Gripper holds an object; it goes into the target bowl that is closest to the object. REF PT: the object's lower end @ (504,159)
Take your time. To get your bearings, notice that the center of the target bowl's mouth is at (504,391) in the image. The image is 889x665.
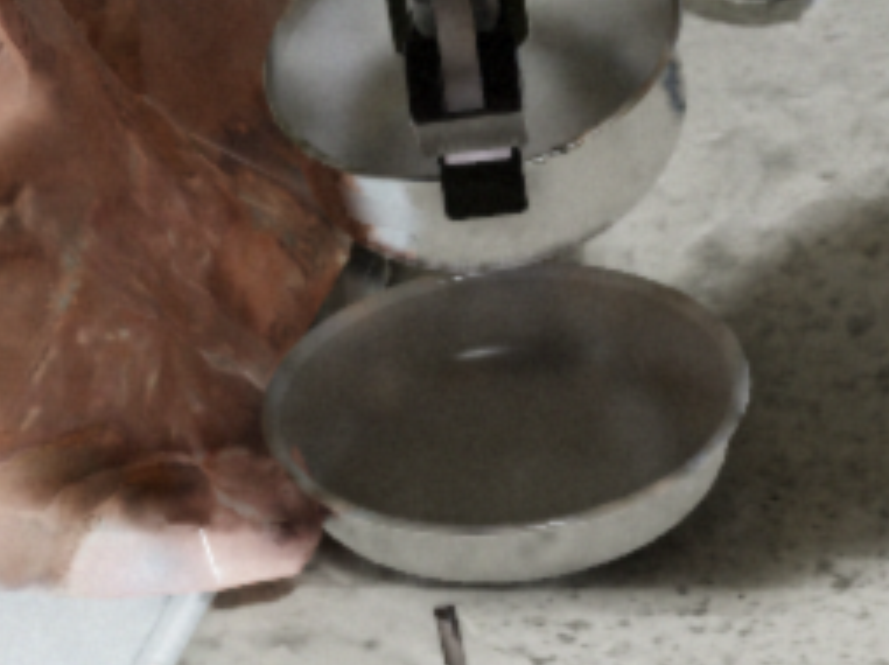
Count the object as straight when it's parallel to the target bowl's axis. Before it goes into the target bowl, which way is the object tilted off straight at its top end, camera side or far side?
Camera side

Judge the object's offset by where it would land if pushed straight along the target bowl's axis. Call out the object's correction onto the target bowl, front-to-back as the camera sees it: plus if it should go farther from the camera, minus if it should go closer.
+18.2 mm

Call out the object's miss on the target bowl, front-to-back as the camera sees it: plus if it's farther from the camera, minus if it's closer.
-18.2 mm

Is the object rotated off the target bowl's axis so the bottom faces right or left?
Right
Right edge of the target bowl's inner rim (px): (736,367)
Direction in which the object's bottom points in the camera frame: [0.17, 0.70, 0.69]
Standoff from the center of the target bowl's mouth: 84.7 mm
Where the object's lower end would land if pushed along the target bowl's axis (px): (531,425)
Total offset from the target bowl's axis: 19.2 mm
